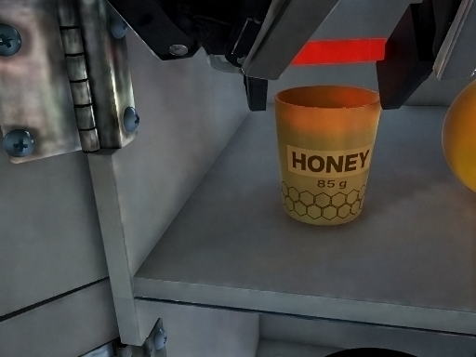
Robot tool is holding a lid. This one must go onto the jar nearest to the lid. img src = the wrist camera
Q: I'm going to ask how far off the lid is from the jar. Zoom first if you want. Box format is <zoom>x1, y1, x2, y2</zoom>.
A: <zoom>180, 0, 450, 270</zoom>
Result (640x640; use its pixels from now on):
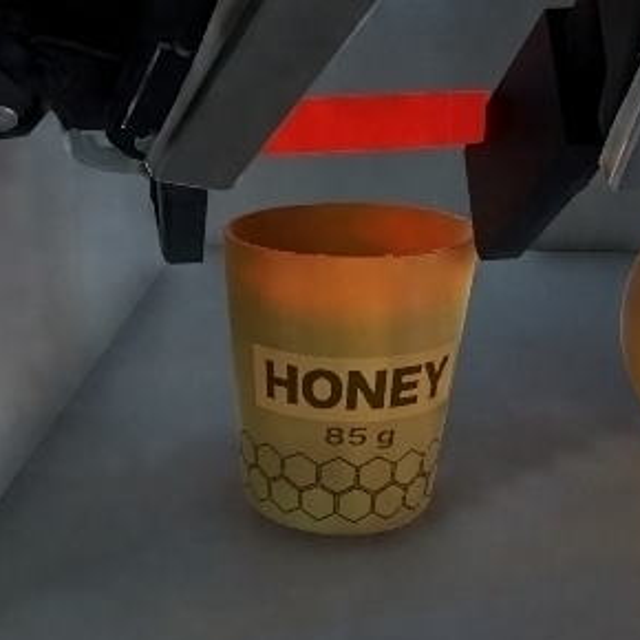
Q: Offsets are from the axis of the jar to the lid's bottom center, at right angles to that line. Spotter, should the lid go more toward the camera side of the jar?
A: No
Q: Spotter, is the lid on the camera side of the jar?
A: Yes
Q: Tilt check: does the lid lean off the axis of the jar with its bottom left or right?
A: right
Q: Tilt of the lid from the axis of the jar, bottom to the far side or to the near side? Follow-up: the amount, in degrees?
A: 6° to the near side
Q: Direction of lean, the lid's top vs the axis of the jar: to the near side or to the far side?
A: far side
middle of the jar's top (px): [348, 226]
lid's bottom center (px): [330, 146]
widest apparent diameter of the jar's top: 260 px
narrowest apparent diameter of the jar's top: 56 px
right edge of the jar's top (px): [481, 228]
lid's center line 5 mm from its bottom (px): [330, 115]
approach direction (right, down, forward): [0.03, 0.92, 0.40]
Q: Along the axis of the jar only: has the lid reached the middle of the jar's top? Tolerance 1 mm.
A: no
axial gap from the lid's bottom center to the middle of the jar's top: 15 mm
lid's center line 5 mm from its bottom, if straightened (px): [331, 115]
